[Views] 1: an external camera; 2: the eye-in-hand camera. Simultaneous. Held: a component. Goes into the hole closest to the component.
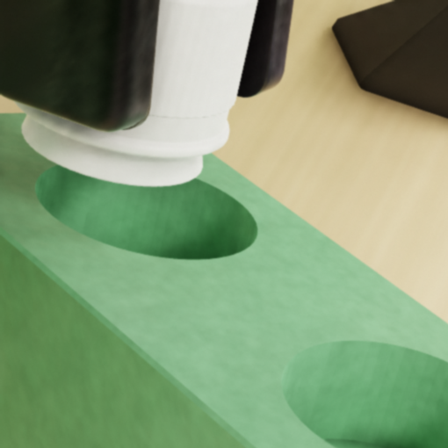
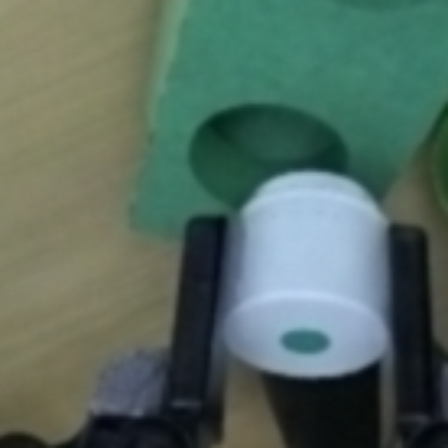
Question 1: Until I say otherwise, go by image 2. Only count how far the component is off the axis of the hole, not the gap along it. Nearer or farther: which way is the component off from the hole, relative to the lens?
Farther
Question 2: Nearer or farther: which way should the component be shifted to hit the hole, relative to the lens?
Nearer
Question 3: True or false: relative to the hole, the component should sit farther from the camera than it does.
False
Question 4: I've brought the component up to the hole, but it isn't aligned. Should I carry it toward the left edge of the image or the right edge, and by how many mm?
The left edge, 9.8 mm
